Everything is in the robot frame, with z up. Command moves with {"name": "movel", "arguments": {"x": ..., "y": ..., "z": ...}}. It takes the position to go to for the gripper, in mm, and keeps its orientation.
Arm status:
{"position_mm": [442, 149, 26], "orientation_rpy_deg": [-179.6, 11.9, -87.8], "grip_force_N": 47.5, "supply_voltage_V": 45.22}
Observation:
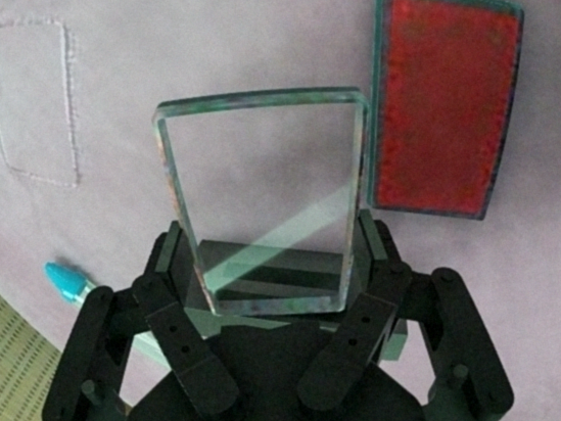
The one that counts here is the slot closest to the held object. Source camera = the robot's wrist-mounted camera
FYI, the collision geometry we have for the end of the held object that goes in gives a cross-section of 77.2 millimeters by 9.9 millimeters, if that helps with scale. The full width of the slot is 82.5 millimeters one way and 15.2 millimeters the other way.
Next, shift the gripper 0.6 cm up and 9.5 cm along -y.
{"name": "movel", "arguments": {"x": 442, "y": 54, "z": 32}}
